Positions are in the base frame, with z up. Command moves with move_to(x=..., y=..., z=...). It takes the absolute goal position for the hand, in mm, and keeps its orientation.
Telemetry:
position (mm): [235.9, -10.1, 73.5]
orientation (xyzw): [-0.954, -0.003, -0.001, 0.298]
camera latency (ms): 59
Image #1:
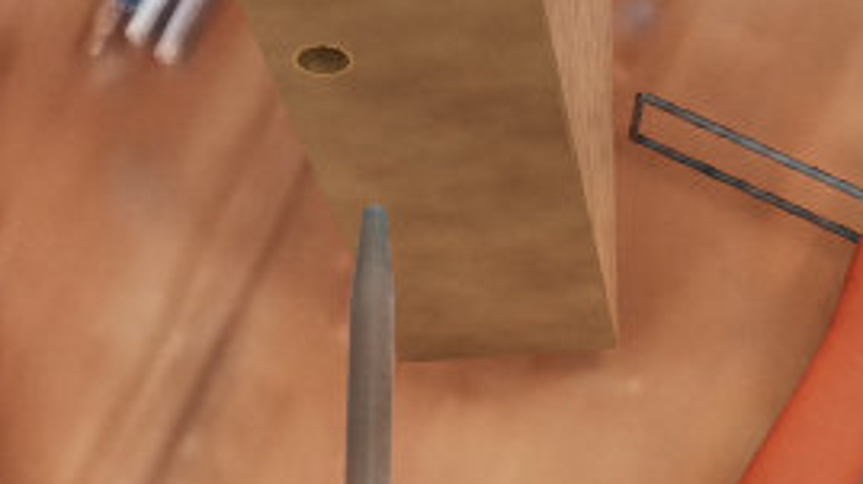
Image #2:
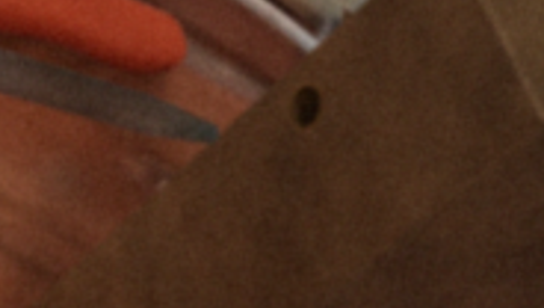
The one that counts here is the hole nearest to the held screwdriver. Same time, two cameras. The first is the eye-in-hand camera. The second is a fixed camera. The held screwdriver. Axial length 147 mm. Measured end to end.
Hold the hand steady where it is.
move_to(x=235.9, y=-10.1, z=73.5)
